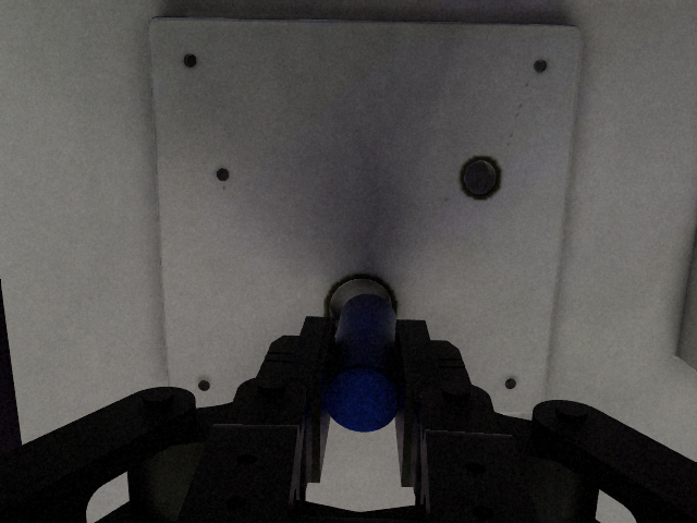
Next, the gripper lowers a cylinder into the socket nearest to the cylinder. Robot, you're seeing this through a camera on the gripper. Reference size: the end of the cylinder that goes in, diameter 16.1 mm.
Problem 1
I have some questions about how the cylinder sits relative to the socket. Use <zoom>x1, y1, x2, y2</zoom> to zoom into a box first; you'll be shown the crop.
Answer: <zoom>270, 260, 470, 460</zoom>
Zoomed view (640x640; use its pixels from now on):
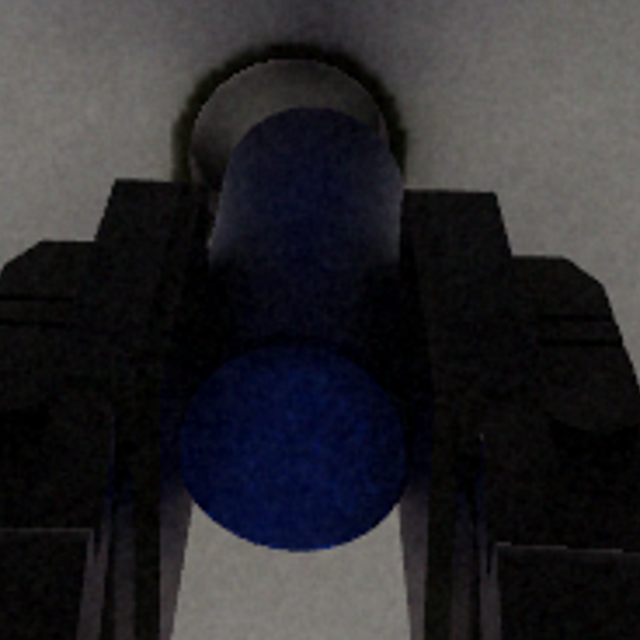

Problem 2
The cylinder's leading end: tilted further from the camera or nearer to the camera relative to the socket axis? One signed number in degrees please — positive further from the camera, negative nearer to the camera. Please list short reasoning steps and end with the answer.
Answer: If it were straight, the cylinder would be seen about 21° from end-on
It's seen about 20° from end-on
Its rear end leans 21 - 20 = 1° nearer to the camera, so its leading end points further from the camera
So: 1

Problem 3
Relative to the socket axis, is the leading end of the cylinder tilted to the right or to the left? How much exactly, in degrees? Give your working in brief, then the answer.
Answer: Leading end at (313,191)
30 mm back along its center line: (303,329)
If it were straight, that would be at (342,335)
The difference has a component of 37.3 px to the left
At about 13.54 px/mm, that's 37.3 / 13.54 = 2.8 mm
Its rear end leans asin(2.8 / 30) = 5° that way, so its leading end points to the right
So: Right, 5°

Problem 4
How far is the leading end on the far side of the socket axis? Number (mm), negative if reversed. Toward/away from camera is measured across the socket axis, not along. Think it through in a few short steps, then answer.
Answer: Leading end at (313,191), socket at (289,156)
Gap along the axis ≈ 3.4 mm
Pushed straight in, it lands at (310,177)
Its miss has a component of 25.0 px further from the camera
Scale that way ≈ 10.61 px/mm
Offset = 25.0 / 10.61 = 2.4 mm
So: 2.4
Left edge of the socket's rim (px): (190,175)
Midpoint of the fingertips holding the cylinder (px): (300,346)
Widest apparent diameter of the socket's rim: 202 px
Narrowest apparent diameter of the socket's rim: 188 px
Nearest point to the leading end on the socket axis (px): (291,169)
